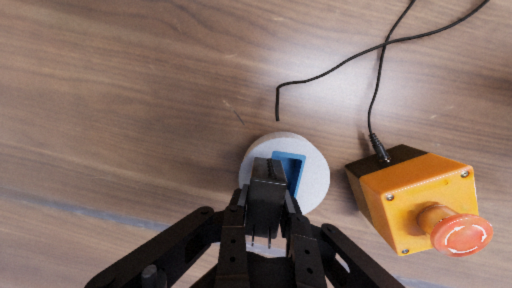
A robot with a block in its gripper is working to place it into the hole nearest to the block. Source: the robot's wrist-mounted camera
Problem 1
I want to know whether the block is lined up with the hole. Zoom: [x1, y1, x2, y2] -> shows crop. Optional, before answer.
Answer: [210, 130, 340, 260]
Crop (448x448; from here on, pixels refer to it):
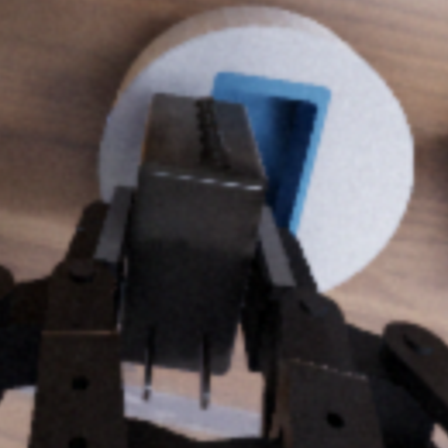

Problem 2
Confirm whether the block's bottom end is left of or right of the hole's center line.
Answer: Left

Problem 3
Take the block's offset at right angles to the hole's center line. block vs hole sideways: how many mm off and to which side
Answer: 21.0 mm, left

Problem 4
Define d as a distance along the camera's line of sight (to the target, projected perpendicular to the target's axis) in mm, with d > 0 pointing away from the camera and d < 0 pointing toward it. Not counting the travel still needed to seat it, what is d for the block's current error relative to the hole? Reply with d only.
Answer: -4.8

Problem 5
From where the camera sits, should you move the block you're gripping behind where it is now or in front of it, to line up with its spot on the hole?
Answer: Behind

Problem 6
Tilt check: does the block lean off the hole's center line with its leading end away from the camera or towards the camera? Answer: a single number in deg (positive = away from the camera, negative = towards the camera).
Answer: -1

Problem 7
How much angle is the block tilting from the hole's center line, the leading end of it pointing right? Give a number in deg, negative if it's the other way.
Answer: 0
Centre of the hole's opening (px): x=253, y=178
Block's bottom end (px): x=186, y=177
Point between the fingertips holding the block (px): x=186, y=238
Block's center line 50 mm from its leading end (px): x=187, y=294
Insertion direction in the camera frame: [0.06, -0.28, 0.96]
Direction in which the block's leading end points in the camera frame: [0.05, -0.29, 0.96]
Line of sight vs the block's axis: 31 degrees
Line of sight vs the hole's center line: 31 degrees
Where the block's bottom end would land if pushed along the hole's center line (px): x=186, y=170
